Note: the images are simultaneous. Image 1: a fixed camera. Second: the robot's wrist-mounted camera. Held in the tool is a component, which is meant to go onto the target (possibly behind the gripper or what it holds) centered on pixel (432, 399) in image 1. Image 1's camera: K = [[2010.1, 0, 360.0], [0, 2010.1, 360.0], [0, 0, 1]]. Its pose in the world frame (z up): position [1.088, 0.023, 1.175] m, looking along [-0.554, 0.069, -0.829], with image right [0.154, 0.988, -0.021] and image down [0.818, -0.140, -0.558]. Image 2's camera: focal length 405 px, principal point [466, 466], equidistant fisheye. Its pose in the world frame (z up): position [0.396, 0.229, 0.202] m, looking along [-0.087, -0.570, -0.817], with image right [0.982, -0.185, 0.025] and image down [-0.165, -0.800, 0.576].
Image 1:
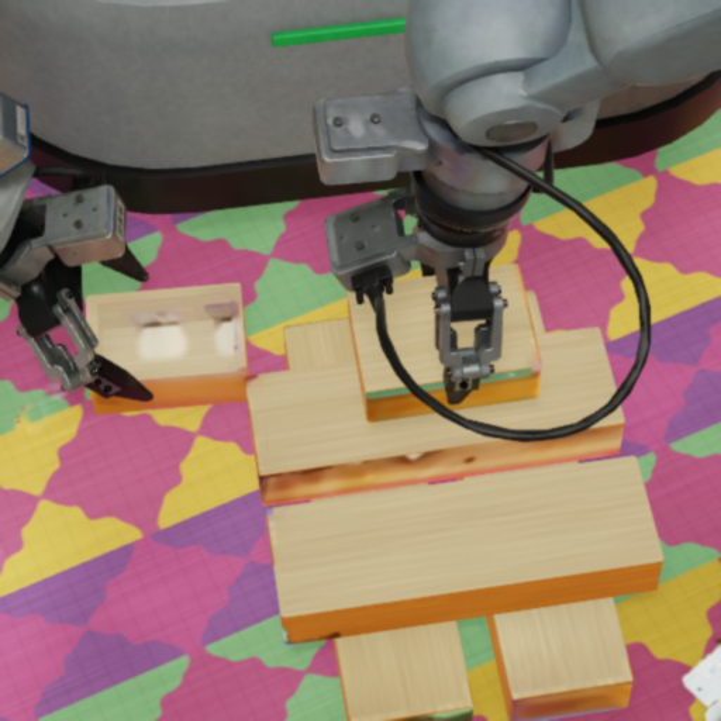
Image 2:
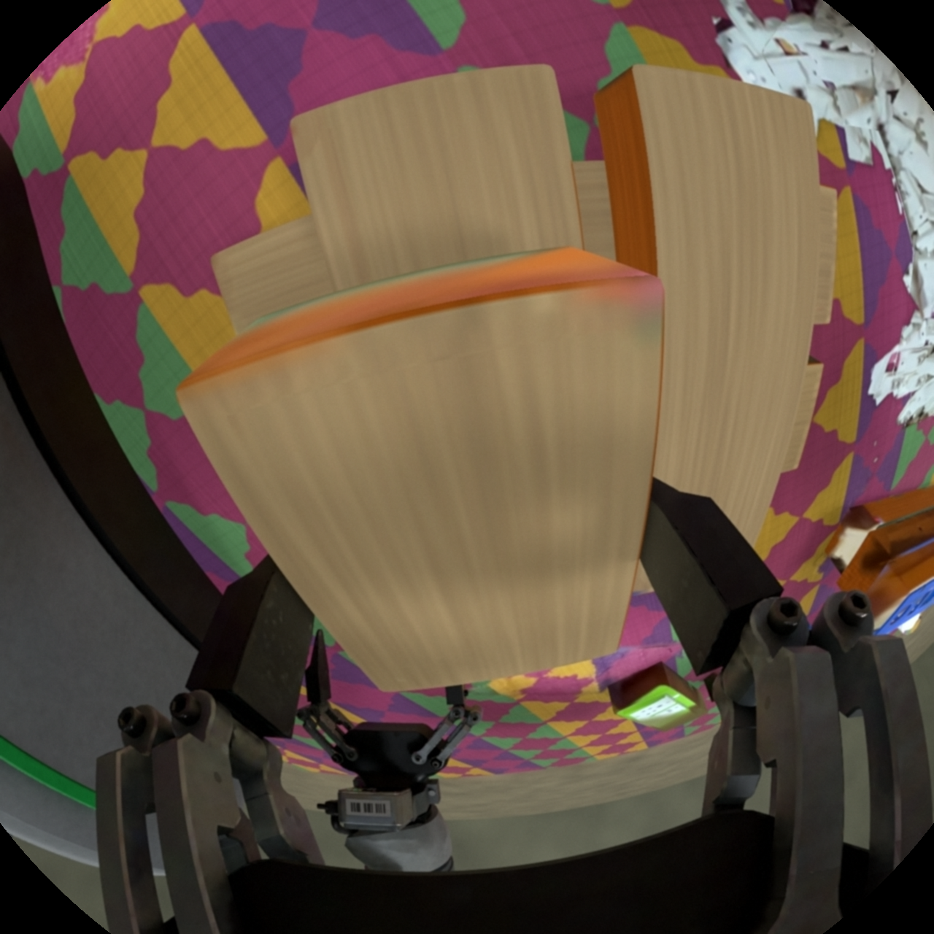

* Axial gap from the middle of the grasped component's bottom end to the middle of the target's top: 29.7 mm
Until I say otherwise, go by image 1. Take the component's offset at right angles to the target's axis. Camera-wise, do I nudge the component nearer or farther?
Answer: nearer
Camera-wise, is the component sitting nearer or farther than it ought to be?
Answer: farther
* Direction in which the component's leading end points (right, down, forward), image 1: [0.04, 0.51, 0.86]
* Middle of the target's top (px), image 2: [490, 433]
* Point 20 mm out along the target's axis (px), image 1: [433, 382]
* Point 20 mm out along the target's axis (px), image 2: [494, 466]
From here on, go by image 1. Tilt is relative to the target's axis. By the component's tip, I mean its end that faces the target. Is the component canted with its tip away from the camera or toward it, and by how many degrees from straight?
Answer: Tip away from the camera, 3°
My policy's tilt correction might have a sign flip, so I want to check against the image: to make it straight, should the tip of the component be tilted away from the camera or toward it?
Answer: The tip should be tilted toward the camera.
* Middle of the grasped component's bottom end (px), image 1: [443, 358]
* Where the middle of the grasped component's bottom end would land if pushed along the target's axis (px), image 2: [456, 418]
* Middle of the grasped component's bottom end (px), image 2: [456, 468]
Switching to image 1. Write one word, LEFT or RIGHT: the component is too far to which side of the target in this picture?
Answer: RIGHT
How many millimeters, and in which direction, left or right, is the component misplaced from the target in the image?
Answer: 6.1 mm, right
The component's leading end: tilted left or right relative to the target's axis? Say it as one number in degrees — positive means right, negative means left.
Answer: 1
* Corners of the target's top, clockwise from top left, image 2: [286, 118], [554, 62], [591, 607], [452, 628]
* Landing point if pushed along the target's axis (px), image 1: [442, 384]
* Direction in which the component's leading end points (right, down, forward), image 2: [-0.08, -0.59, 0.81]
